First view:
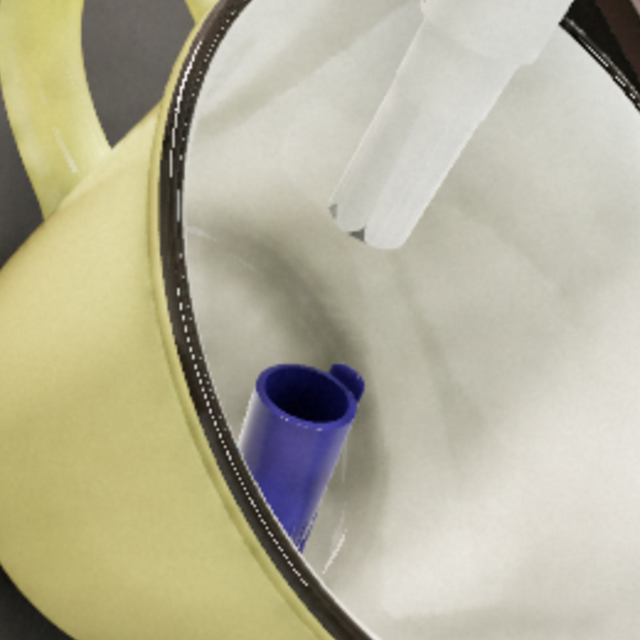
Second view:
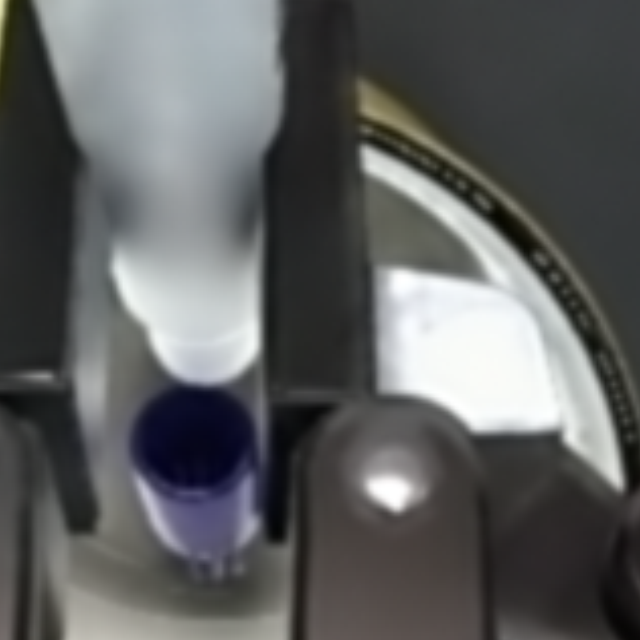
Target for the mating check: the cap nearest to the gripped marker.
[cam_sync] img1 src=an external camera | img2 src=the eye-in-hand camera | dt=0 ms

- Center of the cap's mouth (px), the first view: (306, 394)
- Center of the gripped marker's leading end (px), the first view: (366, 221)
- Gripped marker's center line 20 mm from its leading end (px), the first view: (437, 100)
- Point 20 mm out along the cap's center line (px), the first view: (343, 283)
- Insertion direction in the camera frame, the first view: [-0.19, 0.83, 0.52]
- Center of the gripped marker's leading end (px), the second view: (205, 331)
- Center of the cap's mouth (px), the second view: (193, 441)
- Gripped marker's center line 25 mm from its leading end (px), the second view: (198, 275)
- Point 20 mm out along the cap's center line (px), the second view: (181, 380)
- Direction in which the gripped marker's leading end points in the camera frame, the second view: [-0.01, 0.32, 0.95]
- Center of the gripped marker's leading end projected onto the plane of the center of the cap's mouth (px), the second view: (219, 424)
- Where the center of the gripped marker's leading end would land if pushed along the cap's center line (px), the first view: (312, 380)
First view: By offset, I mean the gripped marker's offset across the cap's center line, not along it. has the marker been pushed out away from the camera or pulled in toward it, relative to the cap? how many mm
pushed out away from the camera, 4 mm
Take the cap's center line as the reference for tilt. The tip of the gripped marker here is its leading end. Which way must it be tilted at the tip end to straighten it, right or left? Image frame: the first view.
right
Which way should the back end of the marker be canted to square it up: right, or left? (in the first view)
It should be canted left.
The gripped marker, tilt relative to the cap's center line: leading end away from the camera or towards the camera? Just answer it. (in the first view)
Away
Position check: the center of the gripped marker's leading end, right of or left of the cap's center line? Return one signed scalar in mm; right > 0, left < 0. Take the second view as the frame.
4
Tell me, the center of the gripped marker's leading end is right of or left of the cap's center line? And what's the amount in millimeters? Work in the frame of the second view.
4 mm right
